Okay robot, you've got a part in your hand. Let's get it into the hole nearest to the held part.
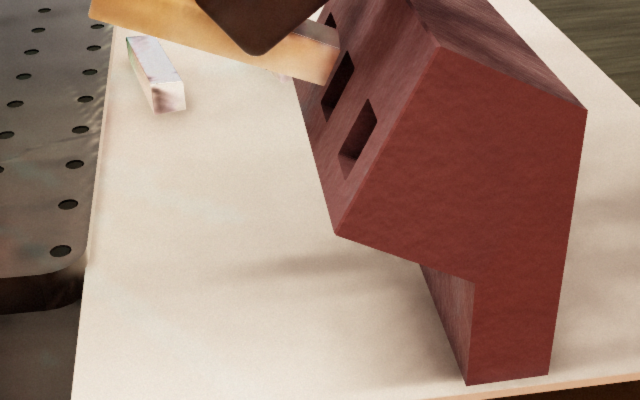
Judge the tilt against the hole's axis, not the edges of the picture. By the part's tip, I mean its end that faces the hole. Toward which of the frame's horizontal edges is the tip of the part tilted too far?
Toward the top edge
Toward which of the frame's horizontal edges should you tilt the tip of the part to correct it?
Toward the bottom edge
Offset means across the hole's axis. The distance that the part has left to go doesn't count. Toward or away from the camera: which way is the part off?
Away from the camera
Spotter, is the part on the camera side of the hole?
No
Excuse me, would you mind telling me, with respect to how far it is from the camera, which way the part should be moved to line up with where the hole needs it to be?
Nearer the camera
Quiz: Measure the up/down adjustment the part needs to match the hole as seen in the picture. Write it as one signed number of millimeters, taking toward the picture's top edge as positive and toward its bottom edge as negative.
-5.7 mm
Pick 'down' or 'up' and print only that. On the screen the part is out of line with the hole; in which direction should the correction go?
down
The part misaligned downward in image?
No
